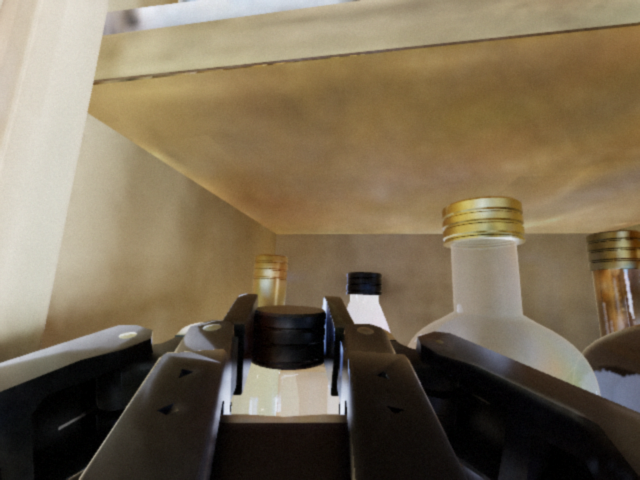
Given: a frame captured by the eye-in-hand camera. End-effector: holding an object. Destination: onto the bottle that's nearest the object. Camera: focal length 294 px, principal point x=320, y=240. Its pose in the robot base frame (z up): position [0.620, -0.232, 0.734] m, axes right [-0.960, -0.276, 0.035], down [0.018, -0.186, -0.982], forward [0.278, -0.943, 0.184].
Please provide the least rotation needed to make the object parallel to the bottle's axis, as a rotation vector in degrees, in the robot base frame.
[4, 1, 0]
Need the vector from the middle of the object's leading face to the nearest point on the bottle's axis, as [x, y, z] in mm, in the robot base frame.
[-8.7, -2.9, 0.0]
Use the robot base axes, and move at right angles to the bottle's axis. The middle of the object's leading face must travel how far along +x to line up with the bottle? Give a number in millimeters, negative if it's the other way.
-8.7
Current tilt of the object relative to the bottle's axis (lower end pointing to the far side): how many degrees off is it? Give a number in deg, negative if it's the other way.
4.1
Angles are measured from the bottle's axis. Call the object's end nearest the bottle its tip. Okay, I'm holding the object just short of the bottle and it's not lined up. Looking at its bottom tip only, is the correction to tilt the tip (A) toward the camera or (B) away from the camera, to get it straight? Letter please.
A
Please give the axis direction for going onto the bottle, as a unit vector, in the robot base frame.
[0.00, 0.00, -1.00]
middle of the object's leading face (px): x=288, y=358
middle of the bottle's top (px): x=311, y=373
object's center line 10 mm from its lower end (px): x=289, y=332
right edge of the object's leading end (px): x=325, y=359
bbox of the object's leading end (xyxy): [249, 348, 326, 370]
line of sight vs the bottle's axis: 76.2°
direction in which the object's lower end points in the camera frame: [-0.04, 0.99, -0.11]
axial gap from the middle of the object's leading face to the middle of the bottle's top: 5.4 mm
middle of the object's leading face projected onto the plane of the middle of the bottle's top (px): x=287, y=372
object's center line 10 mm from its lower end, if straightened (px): x=289, y=331
